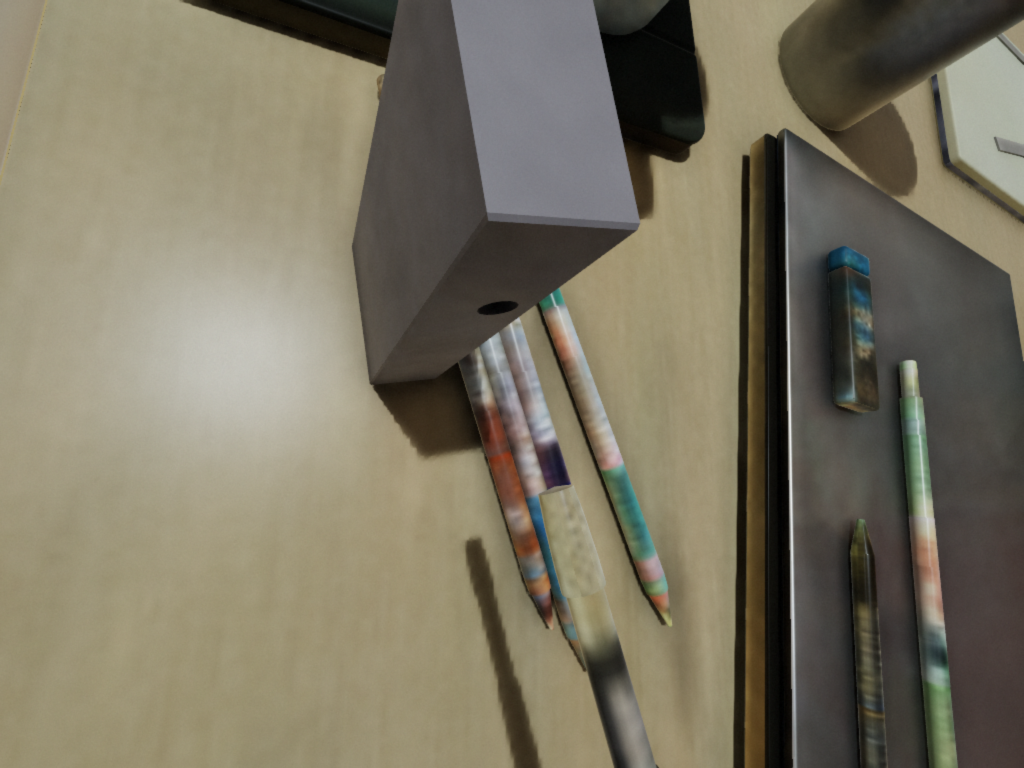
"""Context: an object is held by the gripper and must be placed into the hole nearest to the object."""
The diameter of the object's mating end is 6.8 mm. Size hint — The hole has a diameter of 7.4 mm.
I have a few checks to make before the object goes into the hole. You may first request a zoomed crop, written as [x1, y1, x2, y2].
[300, 110, 880, 690]
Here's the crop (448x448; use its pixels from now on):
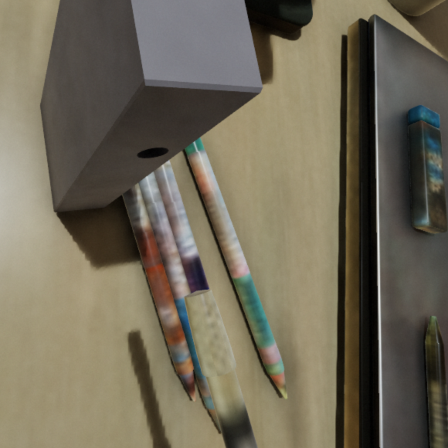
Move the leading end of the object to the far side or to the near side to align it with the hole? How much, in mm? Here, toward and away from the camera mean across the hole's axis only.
6.2 mm to the far side
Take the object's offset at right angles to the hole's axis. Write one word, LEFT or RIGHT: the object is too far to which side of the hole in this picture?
RIGHT
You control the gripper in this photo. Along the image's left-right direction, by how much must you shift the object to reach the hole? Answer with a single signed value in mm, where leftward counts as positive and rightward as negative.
+4.2 mm
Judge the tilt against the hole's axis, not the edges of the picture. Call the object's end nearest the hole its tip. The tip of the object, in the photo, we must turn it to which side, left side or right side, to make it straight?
right
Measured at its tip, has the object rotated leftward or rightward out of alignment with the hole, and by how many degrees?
Leftward, 6°
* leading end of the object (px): x=196, y=290
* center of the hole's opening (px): x=152, y=153
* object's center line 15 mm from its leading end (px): x=218, y=367
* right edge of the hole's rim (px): x=168, y=150
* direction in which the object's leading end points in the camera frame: [-0.27, -0.95, 0.13]
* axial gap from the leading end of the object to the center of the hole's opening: 31.0 mm
